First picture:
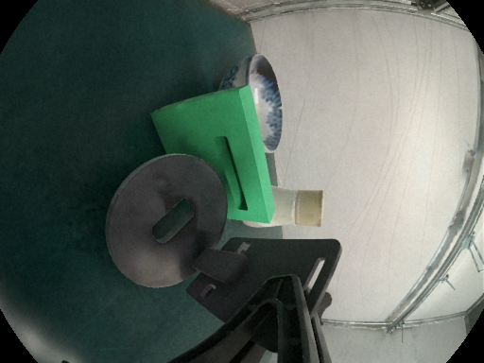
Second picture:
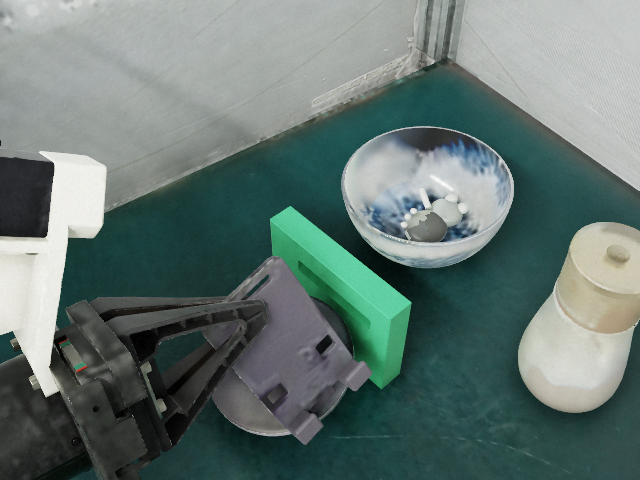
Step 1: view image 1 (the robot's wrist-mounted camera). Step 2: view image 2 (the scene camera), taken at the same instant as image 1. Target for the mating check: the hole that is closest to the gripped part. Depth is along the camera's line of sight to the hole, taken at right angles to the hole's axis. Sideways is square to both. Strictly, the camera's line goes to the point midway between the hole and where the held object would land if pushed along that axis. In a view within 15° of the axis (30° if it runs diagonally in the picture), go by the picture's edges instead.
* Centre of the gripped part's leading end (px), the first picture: [221, 183]
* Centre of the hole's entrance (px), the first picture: [232, 177]
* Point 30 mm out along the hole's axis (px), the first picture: [212, 207]
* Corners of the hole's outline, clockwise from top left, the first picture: [213, 137], [226, 135], [248, 210], [237, 209]
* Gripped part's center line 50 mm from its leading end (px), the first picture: [169, 233]
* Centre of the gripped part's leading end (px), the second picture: [332, 308]
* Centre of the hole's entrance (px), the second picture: [332, 294]
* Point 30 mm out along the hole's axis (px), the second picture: [295, 322]
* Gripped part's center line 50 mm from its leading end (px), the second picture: [272, 368]
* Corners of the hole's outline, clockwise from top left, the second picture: [297, 259], [370, 321], [369, 331], [298, 269]
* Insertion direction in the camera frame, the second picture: [0.73, -0.50, 0.45]
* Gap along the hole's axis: 3 mm
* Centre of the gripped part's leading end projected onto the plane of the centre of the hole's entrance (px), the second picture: [336, 305]
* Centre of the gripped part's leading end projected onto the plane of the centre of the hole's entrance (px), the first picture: [223, 181]

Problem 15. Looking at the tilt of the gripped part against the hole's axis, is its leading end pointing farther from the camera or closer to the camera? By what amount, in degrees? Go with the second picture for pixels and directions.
Closer, 12 degrees

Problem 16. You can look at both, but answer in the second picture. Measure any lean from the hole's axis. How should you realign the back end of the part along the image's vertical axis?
Tilt it up

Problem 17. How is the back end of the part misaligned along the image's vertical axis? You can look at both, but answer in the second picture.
Tilted down

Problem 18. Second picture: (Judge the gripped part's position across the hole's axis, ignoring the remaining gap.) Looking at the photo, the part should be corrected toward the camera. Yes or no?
Yes

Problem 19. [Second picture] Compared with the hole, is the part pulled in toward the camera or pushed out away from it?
Pushed out
